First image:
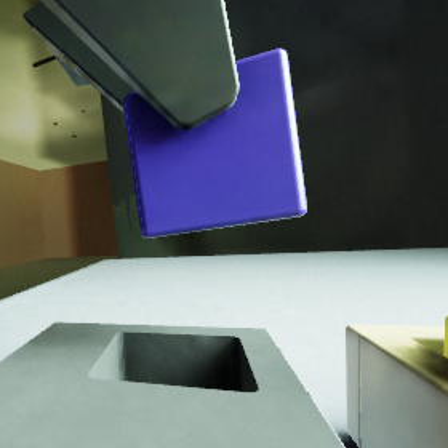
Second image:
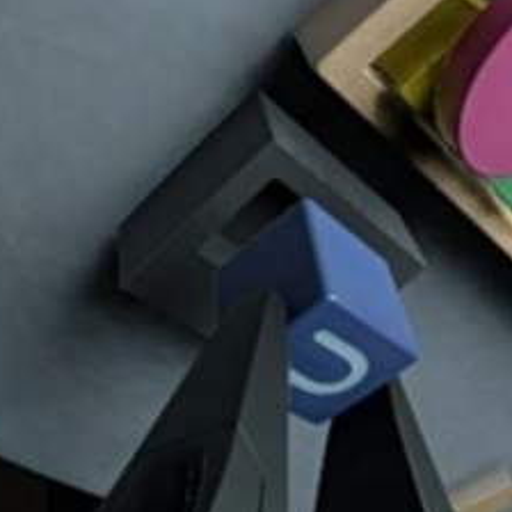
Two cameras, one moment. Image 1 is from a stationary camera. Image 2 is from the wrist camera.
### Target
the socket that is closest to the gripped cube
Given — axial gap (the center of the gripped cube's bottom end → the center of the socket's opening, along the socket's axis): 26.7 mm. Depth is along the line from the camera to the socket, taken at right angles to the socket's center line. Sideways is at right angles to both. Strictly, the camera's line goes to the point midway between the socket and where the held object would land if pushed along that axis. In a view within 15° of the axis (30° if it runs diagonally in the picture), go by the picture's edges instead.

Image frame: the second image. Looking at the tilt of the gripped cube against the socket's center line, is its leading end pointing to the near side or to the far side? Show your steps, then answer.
If it were straight, the gripped cube would be seen about 42° from end-on
It's seen about 44° from end-on
Its rear end leans 44 - 42 = 2° to the far side, so its leading end points to the near side
=> Near side
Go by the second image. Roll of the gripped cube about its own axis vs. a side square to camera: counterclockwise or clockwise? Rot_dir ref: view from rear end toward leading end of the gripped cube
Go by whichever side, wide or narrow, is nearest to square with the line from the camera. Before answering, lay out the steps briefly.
Across its leading end, its midline runs from (255, 303) to (349, 229)
Square to the camera, that would run from (237, 281) to (363, 254)
So it's rolled about 34° counterclockwise
=> Counterclockwise
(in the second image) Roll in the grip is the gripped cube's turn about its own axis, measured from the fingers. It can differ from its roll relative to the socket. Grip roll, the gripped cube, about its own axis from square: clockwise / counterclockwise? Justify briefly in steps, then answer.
Across its leading end, its midline runs from (255, 303) to (349, 229)
Square in the fingers, that would run from (256, 303) to (348, 228)
So it's rolled about 2° clockwise
=> Clockwise
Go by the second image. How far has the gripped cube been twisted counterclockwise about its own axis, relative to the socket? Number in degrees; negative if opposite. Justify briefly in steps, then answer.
Across its leading end, its midline runs from (255, 303) to (349, 229)
Matched to the socket, that would run from (255, 303) to (349, 229)
So it's rolled about 0°
=> 0
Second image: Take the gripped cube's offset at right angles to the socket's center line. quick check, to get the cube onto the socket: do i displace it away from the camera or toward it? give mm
away from the camera, 12.8 mm
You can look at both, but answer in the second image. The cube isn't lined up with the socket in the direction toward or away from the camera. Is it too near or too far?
Too near
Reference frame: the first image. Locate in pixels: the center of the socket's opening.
(170, 354)
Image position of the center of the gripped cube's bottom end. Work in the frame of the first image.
(215, 228)
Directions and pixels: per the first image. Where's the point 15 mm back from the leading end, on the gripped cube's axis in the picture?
(206, 162)
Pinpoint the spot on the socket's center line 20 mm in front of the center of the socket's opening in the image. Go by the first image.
(166, 263)
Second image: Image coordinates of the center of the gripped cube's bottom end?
(300, 267)
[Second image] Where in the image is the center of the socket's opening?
(273, 243)
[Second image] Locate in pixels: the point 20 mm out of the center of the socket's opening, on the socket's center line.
(289, 293)
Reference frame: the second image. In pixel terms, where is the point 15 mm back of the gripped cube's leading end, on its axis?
(311, 316)
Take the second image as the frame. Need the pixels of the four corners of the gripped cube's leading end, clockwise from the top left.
(208, 272), (305, 193), (389, 262), (297, 329)
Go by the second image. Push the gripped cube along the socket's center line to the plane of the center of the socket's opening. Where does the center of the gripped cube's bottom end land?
(277, 201)
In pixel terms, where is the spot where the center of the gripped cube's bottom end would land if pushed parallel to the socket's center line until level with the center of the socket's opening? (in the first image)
(219, 343)
